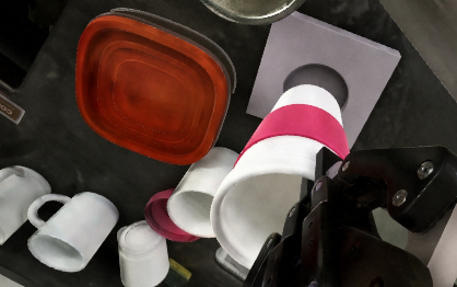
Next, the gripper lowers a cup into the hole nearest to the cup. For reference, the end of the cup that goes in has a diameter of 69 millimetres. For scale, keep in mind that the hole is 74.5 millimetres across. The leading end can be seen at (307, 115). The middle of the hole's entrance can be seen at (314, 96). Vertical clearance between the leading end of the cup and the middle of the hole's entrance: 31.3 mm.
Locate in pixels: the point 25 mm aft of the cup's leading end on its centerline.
(305, 125)
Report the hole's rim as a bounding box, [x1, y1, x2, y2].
[281, 63, 348, 124]
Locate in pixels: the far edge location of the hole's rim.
(310, 124)
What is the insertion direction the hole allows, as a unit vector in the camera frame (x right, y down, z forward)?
[0.10, -0.51, 0.85]
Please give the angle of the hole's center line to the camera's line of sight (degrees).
25.5
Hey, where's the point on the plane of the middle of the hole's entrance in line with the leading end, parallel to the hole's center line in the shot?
(309, 101)
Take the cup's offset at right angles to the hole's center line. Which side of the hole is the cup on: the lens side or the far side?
the far side
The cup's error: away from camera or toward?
Away from the camera.
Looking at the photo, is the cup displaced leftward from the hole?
Yes
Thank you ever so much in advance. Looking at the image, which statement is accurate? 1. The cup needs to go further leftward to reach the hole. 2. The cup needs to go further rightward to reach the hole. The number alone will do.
2
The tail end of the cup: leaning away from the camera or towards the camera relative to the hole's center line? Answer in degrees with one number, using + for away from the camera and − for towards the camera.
-3.7
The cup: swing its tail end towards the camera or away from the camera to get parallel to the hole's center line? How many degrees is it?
3.7° away
